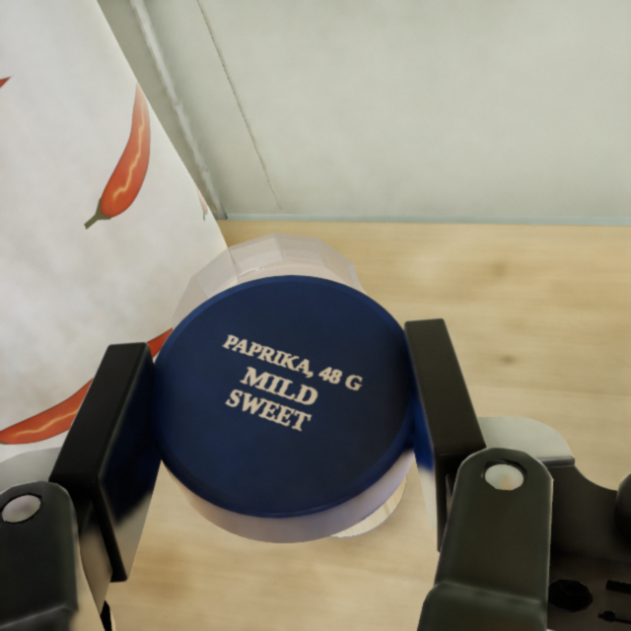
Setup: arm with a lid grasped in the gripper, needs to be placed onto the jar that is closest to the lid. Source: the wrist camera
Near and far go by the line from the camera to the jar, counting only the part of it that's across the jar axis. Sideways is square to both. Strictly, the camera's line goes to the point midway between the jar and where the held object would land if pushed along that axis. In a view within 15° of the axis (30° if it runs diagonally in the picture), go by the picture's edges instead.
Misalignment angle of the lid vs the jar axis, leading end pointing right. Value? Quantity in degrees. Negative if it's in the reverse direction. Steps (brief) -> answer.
Leading end at (289, 414)
10 mm back along its center line: (282, 389)
If it were straight, that would be at (275, 391)
The difference has a component of 7.1 px right
At about 5.5 px/mm, that's 7.1 / 5.5 = 1.3 mm
Its tail end leans asin(1.3 / 10) = 7° that way, so its leading end points left
So: -7
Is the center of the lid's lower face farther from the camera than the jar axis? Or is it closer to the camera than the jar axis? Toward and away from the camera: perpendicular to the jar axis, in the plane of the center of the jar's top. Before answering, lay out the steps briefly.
Leading end at (289, 414), jar at (265, 311)
Gap along the axis ≈ 4.6 mm
Pushed straight on, it lands at (295, 424)
Its miss has a component of 113.4 px closer to the camera
Scale that way ≈ 3.99 px/mm
Offset = 113.4 / 3.99 = 28.4 mm
So: Closer
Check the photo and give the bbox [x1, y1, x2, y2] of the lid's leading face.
[161, 309, 419, 543]
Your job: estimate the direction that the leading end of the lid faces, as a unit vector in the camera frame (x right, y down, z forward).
[0.09, 0.57, 0.82]
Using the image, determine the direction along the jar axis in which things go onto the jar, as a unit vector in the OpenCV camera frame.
[0.22, 0.54, 0.82]
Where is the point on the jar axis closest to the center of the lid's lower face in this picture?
(260, 299)
